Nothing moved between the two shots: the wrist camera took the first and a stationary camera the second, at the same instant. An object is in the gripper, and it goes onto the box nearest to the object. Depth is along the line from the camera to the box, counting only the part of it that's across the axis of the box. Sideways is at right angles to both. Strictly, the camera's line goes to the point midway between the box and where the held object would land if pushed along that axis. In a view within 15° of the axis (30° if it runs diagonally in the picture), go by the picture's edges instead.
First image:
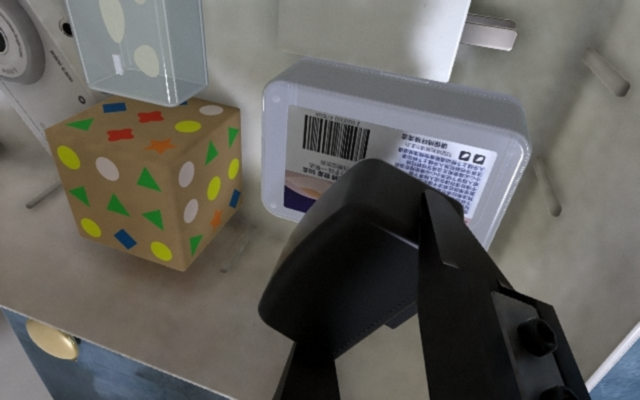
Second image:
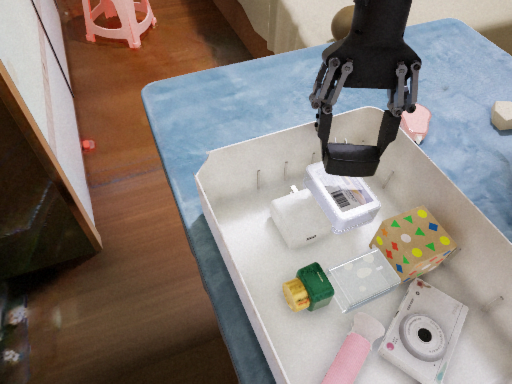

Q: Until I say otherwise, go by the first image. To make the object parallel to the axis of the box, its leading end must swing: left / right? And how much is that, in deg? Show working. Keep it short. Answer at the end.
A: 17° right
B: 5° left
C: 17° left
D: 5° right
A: Leading end at [353, 235]
20 mm back along its center line: [339, 286]
If it were straight, that would be at [333, 282]
The difference has a component of 7.1 px right
At about 3.85 px/mm, that's 7.1 / 3.85 = 1.8 mm
Its tail end leans asin(1.8 / 20) = 5° that way, so its leading end points left
=> D

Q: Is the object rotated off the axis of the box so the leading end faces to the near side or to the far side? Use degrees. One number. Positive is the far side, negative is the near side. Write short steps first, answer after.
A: If it were straight, the object would be seen about 41° from end-on
It's seen about 44° from end-on
Its tail end leans 44 - 41 = 3° to the far side, so its leading end points to the near side
=> -3
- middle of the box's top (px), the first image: [374, 182]
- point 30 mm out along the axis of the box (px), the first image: [352, 232]
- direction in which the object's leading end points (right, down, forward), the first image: [0.24, -0.60, 0.76]
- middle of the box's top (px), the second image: [342, 185]
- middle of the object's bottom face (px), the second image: [348, 168]
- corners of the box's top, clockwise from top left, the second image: [303, 166], [343, 153], [384, 205], [341, 222]
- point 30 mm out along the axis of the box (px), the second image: [348, 169]
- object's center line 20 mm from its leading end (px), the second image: [352, 155]
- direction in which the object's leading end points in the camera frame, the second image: [-0.05, 0.68, 0.73]
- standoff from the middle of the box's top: 31.5 mm
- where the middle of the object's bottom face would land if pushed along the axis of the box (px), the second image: [342, 185]
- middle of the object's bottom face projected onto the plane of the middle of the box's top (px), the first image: [376, 182]
